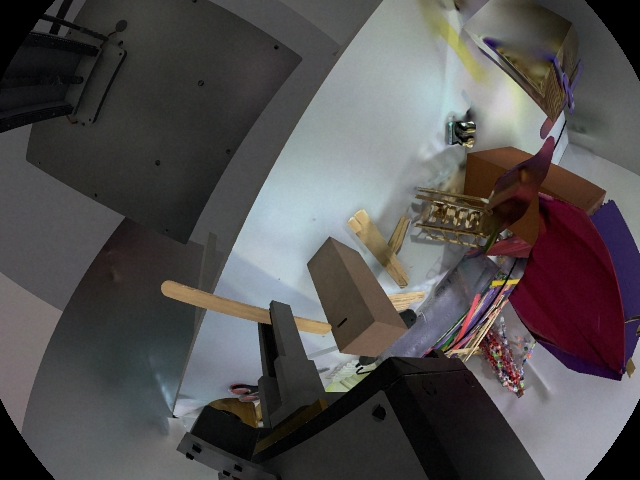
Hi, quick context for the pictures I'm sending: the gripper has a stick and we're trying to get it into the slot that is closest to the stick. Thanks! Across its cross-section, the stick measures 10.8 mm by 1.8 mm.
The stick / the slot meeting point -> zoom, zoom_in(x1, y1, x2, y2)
zoom_in(260, 270, 360, 370)
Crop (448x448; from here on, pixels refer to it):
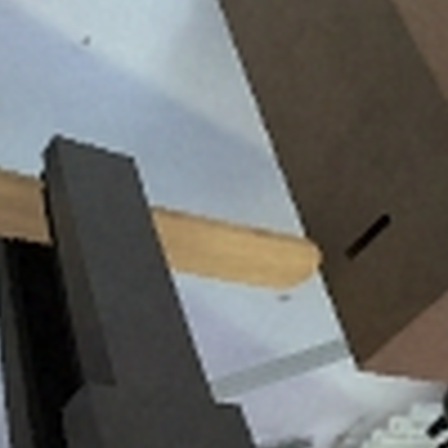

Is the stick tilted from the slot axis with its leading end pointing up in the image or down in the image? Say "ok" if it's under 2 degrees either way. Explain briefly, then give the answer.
Leading end at [314, 268]
50 mm back along its center line: [54, 215]
If it were straight, that would be at [64, 203]
The difference has a component of 15.0 px down in the image
At about 6.65 px/mm, that's 15.0 / 6.65 = 2.3 mm
Its back end leans asin(2.3 / 50) = 3° that way, so its leading end points up in the image
Final answer: Up

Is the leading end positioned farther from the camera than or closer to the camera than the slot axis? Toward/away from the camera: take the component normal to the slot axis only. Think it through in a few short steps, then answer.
Leading end at [314, 268], slot at [367, 237]
Gap along the axis ≈ 2.7 mm
Pushed straight in, it lands at [326, 270]
Its miss has a component of 31.6 px farther from the camera
Scale that way ≈ 3.95 px/mm
Offset = 31.6 / 3.95 = 8.0 mm
Final answer: Farther

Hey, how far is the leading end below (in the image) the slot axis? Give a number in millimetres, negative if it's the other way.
7.3

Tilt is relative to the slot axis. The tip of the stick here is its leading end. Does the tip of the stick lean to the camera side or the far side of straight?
It leans to the camera side, by 3°.

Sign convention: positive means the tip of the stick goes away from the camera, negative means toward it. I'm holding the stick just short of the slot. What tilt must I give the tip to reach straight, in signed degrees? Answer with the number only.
3

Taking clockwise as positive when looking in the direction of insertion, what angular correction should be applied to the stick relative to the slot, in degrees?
11°

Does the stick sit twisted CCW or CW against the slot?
It sits twisted 11° CCW.
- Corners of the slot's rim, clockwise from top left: [343, 252], [386, 211], [391, 222], [348, 263]
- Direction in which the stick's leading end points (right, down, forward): [0.79, 0.35, 0.50]
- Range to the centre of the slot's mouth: 19.0 cm
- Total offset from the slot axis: 10.8 mm
